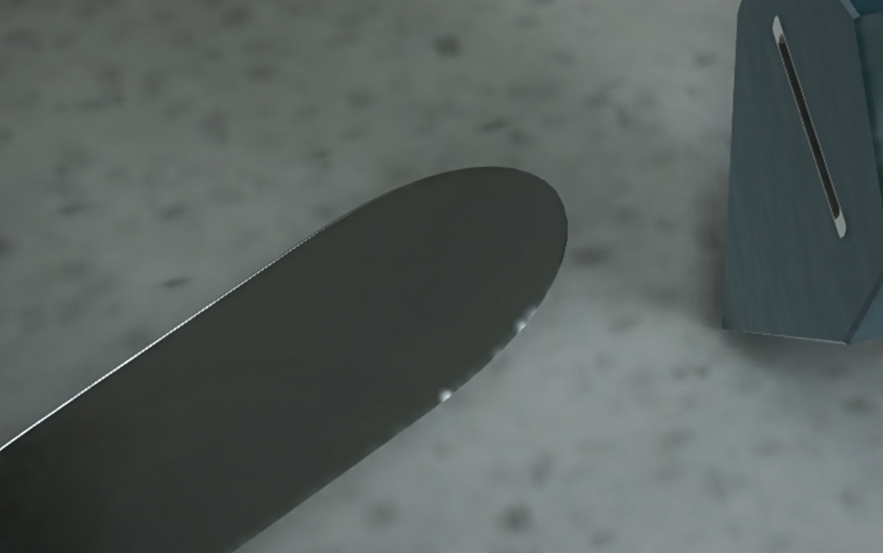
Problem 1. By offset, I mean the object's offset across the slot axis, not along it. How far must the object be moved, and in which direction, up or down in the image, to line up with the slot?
1.8 mm up

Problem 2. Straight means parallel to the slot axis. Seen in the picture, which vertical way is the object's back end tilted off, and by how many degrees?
Down, 23°

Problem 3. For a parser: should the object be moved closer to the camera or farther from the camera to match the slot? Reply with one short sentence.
It should be moved farther from the camera.

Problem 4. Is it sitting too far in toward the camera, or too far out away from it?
Too far in toward the camera
